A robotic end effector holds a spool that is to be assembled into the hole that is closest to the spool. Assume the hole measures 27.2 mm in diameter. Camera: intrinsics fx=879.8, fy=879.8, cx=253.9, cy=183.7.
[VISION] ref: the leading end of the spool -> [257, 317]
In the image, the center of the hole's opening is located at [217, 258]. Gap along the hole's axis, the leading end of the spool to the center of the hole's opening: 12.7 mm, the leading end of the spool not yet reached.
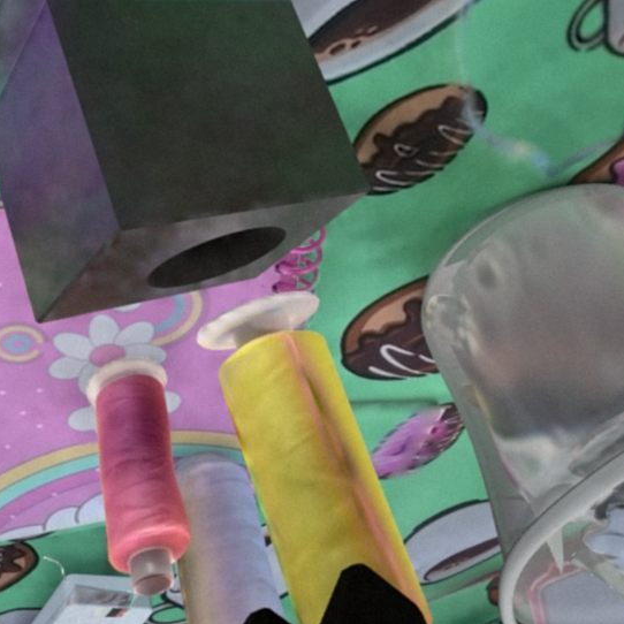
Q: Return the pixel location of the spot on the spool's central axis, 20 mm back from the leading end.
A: [295, 425]

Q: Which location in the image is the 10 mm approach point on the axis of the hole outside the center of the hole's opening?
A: [235, 309]

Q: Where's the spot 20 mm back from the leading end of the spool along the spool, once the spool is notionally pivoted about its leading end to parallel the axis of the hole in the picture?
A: [296, 426]

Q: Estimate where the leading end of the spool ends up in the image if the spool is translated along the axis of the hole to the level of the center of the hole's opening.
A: [233, 253]

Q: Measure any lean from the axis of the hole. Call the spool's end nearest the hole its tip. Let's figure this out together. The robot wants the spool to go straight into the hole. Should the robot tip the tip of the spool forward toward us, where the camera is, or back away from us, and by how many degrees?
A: Forward toward us, 7 degrees.

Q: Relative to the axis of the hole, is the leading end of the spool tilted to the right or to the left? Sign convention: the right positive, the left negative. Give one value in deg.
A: 0
